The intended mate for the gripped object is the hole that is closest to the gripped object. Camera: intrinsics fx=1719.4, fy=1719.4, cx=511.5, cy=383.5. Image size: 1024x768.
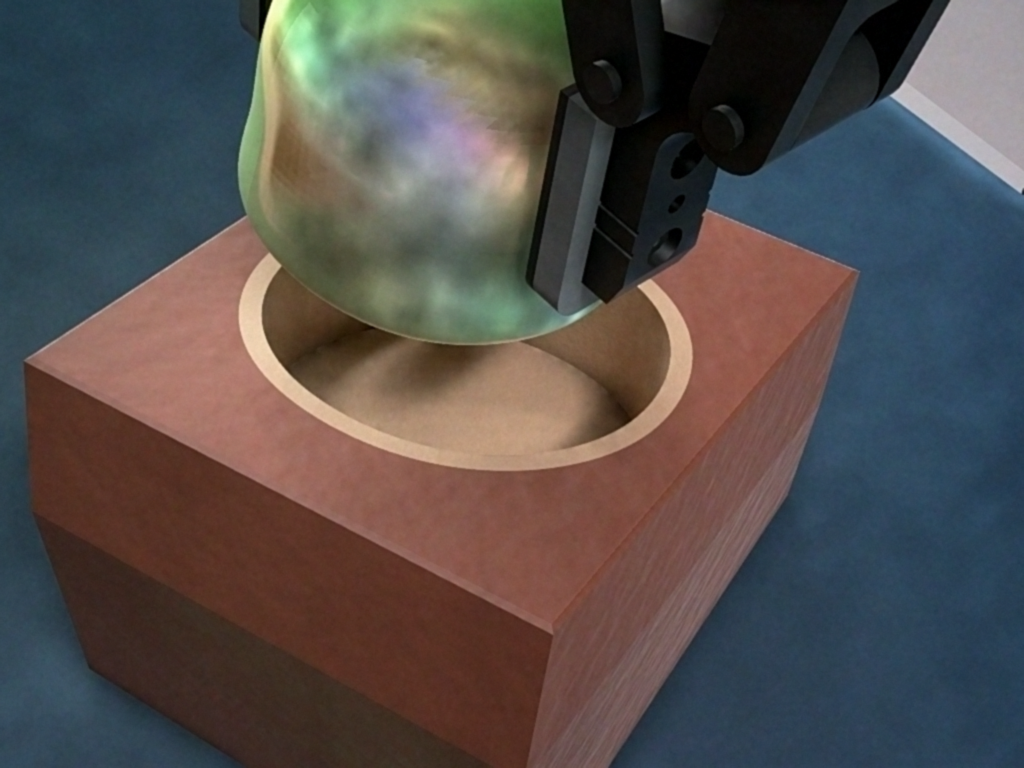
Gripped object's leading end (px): (437, 214)
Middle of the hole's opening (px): (468, 323)
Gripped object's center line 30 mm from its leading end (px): (472, 56)
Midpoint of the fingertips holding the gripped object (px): (445, 134)
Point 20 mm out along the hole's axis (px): (483, 217)
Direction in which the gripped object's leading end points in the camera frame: [-0.19, 0.69, 0.70]
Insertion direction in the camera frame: [-0.13, 0.79, 0.60]
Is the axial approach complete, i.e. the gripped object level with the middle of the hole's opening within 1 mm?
No
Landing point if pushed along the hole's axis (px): (427, 301)
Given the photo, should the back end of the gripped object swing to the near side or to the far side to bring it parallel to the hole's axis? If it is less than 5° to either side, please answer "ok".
Far side
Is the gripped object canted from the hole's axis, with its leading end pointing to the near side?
No
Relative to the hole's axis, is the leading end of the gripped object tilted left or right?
Left
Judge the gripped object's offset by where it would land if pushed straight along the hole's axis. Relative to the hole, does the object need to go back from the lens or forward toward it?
Forward toward the lens, 4.6 mm.
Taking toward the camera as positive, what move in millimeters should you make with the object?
4.6 mm
